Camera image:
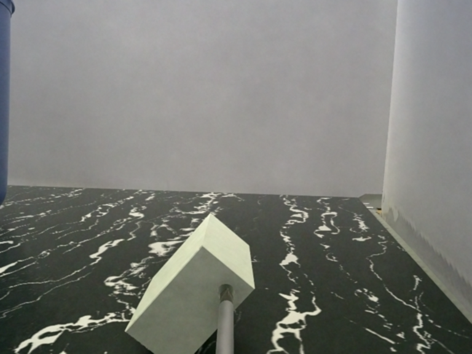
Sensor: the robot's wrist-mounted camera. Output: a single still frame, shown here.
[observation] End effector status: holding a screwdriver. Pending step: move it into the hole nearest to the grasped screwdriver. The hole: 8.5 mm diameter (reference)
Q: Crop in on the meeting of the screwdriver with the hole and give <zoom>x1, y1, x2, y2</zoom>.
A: <zoom>170, 254, 270, 354</zoom>
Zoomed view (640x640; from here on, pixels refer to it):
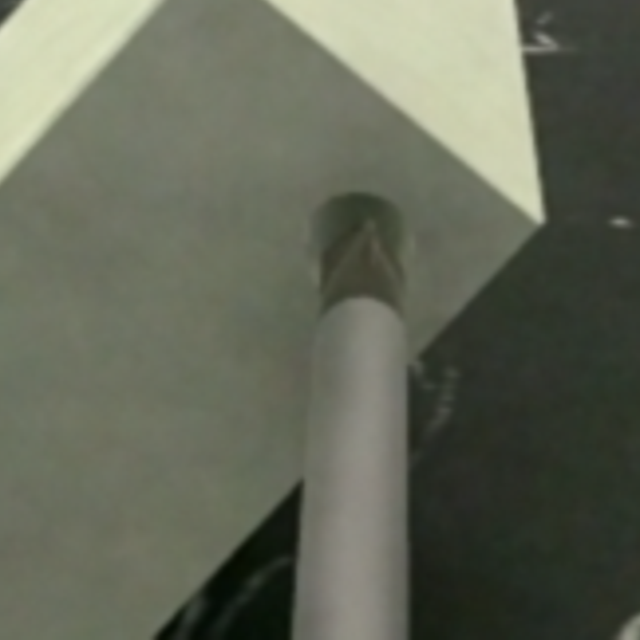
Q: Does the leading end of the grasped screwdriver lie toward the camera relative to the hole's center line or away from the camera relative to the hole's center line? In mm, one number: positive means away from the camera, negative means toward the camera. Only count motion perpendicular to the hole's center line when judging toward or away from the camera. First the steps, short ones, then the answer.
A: Leading end at (364, 228), hole at (357, 246)
Gap along the axis ≈ 1.8 mm
Pushed straight in, it lands at (365, 216)
Its miss has a component of 29.6 px toward the camera
Scale that way ≈ 12.7 px/mm
Offset = 29.6 / 12.7 = 2.3 mm
Answer: -2.3
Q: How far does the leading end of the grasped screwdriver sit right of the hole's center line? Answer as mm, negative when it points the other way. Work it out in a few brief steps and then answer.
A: Leading end at (364, 228), hole at (357, 246)
Gap along the axis ≈ 1.8 mm
Pushed straight in, it lands at (365, 216)
Its miss has a component of 6.8 px right
Scale that way ≈ 13.58 px/mm
Offset = 6.8 / 13.58 = 0.5 mm
Answer: 0.5
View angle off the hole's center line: 27°
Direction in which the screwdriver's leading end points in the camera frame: [-0.01, -0.13, 0.99]
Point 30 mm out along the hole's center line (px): (346, 483)
